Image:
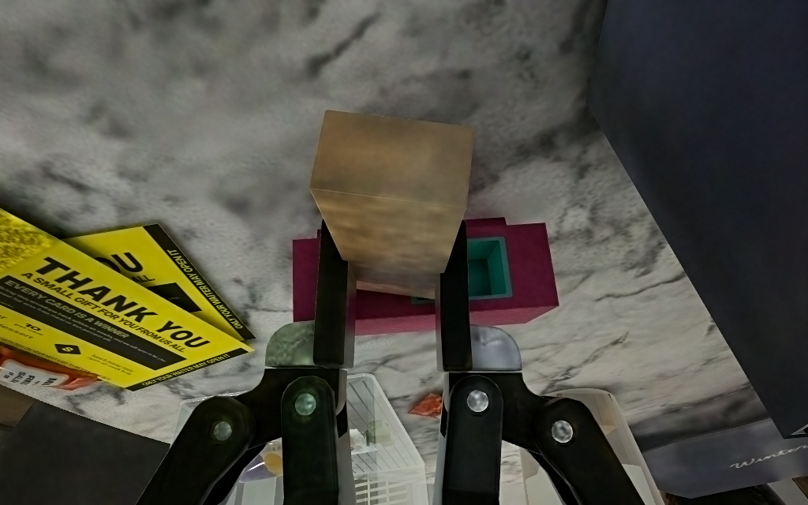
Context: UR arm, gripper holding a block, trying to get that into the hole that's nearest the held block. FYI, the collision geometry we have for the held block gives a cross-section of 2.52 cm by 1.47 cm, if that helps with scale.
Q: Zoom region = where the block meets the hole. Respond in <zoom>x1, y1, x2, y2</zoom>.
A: <zoom>200, 70, 520, 390</zoom>
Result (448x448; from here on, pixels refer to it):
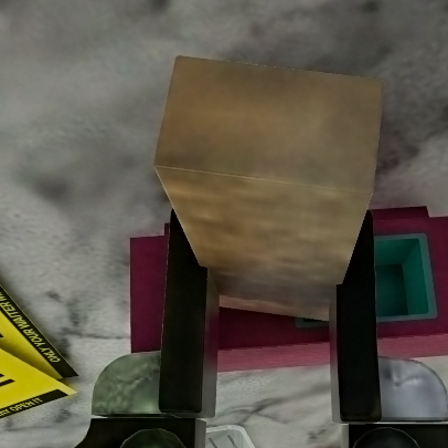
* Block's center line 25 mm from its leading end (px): [276, 249]
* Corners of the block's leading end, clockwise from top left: [228, 244], [337, 258], [329, 321], [217, 306]
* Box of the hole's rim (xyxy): [297, 238, 429, 322]
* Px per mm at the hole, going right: 4.4
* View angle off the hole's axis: 16 degrees
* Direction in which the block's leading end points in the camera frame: [0.00, 0.29, 0.96]
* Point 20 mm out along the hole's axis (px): [374, 254]

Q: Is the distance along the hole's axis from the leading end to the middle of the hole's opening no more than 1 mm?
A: Yes
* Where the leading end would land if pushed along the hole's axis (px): [278, 283]

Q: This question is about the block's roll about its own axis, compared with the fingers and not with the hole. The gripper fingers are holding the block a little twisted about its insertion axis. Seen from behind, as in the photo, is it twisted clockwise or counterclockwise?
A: Clockwise

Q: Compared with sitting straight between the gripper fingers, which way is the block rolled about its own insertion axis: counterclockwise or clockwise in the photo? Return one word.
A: clockwise

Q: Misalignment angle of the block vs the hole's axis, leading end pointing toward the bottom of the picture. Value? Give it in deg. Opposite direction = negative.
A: +1

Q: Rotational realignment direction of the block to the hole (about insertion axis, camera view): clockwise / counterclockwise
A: counterclockwise

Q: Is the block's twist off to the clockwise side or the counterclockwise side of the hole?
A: clockwise

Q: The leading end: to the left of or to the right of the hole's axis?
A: Left

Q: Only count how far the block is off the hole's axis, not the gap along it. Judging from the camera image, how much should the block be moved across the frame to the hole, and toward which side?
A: 19.1 mm toward the right

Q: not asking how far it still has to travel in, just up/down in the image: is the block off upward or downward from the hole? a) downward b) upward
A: a

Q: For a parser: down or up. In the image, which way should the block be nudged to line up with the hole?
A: up
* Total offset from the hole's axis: 19.1 mm
